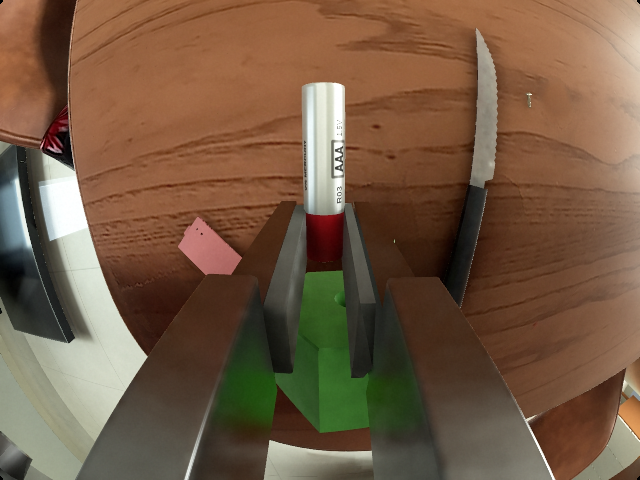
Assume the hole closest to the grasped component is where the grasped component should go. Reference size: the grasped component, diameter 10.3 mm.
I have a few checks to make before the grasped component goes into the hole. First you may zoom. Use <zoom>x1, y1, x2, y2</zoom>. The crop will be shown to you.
<zoom>100, 90, 400, 390</zoom>
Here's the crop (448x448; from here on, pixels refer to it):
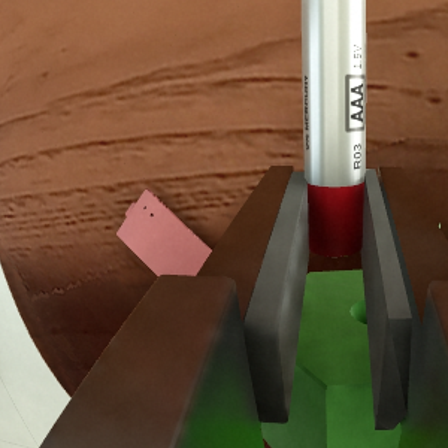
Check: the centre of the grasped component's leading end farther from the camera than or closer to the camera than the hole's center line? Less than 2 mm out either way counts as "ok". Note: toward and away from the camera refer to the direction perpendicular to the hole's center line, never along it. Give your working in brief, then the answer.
Leading end at [335, 251], hole at [381, 311]
Gap along the axis ≈ 15.9 mm
Pushed straight in, it lands at [335, 328]
Its miss has a component of 17.9 px closer to the camera
Scale that way ≈ 2.37 px/mm
Offset = 17.9 / 2.37 = 7.6 mm
Answer: Closer
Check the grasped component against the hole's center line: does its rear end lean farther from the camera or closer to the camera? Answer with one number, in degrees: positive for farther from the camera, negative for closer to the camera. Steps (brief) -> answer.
If it were straight, the grasped component would be seen about 71° from end-on
It's seen about 66° from end-on
Its rear end leans 71 - 66 = 5° closer to the camera, so its leading end points farther from the camera
Answer: -5
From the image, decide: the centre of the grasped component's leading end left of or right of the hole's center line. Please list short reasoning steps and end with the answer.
Leading end at [335, 251], hole at [381, 311]
Gap along the axis ≈ 15.9 mm
Pushed straight in, it lands at [335, 328]
Its miss has a component of 45.6 px left
Scale that way ≈ 4.94 px/mm
Offset = 45.6 / 4.94 = 9.2 mm
Answer: Left
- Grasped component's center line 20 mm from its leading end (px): [334, 140]
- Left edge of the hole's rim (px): [350, 310]
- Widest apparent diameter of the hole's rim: 62 px
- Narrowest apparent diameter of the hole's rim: 29 px
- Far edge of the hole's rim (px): [380, 297]
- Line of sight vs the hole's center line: 62°
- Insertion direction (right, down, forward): [0.01, 0.96, 0.27]
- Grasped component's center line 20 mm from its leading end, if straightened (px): [334, 139]
